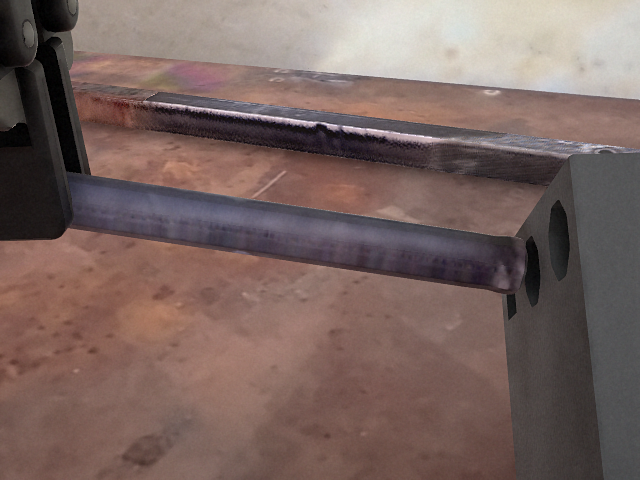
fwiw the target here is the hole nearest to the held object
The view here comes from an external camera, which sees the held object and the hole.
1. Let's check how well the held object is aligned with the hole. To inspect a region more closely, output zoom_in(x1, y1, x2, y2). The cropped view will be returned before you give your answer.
zoom_in(280, 110, 560, 390)
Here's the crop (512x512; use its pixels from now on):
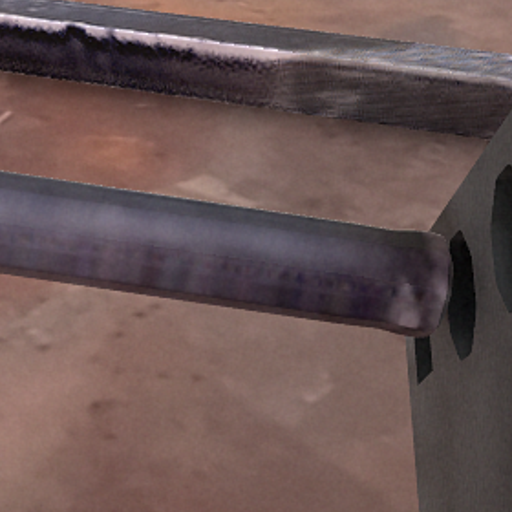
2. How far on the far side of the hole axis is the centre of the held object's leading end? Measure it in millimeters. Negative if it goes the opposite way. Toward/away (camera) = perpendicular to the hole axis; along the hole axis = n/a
-6
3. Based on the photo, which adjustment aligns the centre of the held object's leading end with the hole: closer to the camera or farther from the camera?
Farther
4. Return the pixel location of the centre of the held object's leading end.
[443, 288]
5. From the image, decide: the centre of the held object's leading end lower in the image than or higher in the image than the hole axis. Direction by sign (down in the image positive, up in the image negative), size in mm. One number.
-1
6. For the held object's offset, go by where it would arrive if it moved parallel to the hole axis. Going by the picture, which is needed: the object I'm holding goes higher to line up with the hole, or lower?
lower
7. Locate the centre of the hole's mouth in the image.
[460, 295]
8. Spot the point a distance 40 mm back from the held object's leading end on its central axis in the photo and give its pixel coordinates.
[118, 240]
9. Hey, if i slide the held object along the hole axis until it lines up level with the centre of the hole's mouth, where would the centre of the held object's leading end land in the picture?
[470, 287]
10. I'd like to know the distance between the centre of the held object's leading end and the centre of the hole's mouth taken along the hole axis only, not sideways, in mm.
3 mm
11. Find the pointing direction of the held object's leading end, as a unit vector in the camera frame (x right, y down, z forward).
[0.99, 0.15, 0.00]
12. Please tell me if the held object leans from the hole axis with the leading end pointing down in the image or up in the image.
Down
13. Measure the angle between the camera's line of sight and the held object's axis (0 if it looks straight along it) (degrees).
77.0 degrees
